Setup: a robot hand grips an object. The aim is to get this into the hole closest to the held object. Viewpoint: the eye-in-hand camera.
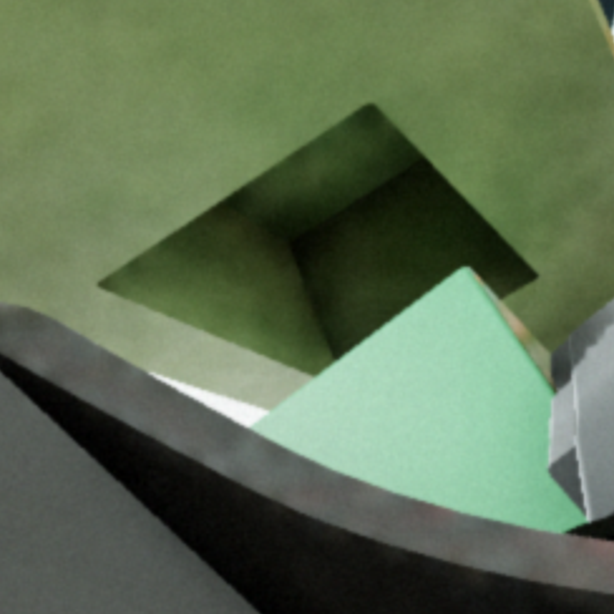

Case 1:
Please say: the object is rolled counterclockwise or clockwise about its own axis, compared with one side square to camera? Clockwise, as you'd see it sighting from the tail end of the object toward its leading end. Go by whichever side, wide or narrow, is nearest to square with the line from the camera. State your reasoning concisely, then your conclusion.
Across its leading end, its midline runs from (304, 478) to (520, 320)
Square to the camera, that would run from (295, 475) to (523, 327)
So it's rolled about 11° counterclockwise
Answer: counterclockwise

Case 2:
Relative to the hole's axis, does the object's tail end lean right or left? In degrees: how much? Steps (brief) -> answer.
Leading end at (410, 400)
10 mm back along its center line: (466, 486)
If it were straight, that would be at (448, 494)
The difference has a component of 19.6 px right
At about 10.79 px/mm, that's 19.6 / 10.79 = 1.8 mm
Its tail end leans asin(1.8 / 10) = 10° that way, so its leading end points left
Answer: right, 10 deg

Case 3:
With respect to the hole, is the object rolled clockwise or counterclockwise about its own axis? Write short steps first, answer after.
Across its leading end, its midline runs from (304, 478) to (520, 320)
Matched to the hole, that would run from (309, 478) to (517, 317)
So it's rolled about 5° clockwise
Answer: clockwise

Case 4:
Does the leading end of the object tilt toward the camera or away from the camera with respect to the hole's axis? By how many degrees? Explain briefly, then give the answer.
If it were straight, the object would be seen about 68° from end-on
It's seen about 73° from end-on
Its tail end leans 73 - 68 = 5° away from the camera, so its leading end points toward the camera
Answer: toward, 5 deg

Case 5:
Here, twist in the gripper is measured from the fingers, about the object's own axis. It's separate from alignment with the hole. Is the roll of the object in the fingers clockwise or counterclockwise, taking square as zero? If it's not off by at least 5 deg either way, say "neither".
clockwise

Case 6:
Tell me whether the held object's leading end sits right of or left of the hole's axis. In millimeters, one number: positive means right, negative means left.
0.5

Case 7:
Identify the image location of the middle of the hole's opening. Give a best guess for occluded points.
(354, 280)

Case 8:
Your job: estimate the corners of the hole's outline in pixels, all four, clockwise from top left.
(93, 285), (371, 100), (540, 276), (345, 390)

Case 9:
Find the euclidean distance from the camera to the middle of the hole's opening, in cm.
9.5 cm

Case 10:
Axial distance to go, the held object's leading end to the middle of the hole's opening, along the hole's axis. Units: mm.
13.9 mm

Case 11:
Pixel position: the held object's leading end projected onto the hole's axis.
(404, 401)

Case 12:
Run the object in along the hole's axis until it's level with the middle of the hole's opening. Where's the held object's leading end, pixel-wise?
(360, 279)
